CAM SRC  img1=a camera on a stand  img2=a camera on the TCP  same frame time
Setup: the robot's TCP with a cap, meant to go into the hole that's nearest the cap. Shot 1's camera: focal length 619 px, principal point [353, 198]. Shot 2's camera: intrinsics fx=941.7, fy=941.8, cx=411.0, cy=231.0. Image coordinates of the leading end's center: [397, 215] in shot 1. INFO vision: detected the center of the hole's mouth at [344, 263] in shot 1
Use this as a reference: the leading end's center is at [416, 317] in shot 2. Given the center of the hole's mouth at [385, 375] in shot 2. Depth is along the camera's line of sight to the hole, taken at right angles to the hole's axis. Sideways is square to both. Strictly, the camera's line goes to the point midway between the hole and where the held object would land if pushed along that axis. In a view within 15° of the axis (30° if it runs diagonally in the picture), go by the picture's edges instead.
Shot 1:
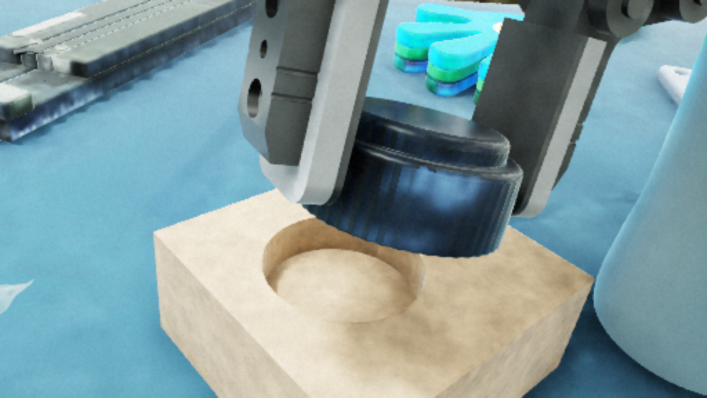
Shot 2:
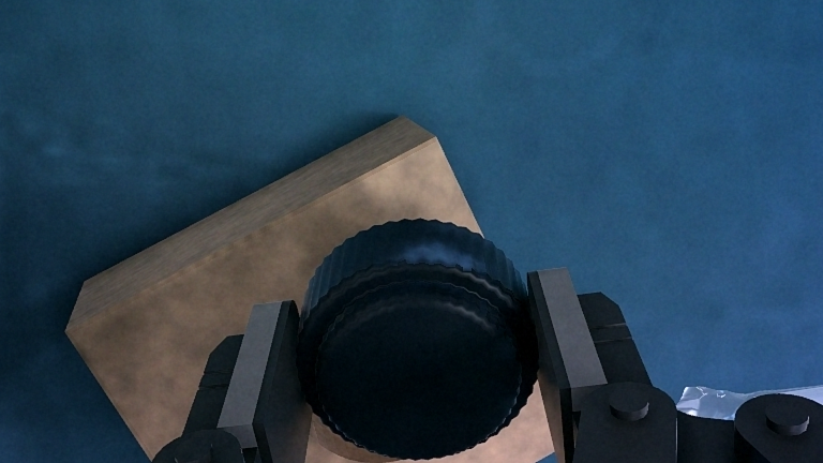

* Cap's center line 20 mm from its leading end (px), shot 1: [423, 117]
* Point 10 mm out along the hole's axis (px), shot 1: [348, 232]
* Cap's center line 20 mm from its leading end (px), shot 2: [417, 385]
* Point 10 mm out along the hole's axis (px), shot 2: [394, 394]
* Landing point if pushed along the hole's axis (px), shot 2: [382, 266]
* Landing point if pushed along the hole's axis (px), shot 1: [375, 333]
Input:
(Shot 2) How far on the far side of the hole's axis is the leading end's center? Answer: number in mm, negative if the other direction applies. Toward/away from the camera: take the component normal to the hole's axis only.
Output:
-22.9
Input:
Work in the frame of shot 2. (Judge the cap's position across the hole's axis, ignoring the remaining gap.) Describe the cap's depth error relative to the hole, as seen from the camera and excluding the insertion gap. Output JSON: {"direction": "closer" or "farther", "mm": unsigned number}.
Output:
{"direction": "closer", "mm": 22.9}
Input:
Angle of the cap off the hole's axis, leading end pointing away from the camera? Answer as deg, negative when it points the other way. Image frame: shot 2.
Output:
-7
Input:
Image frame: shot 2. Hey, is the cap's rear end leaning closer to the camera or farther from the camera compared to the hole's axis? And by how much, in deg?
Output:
Farther, 7 degrees
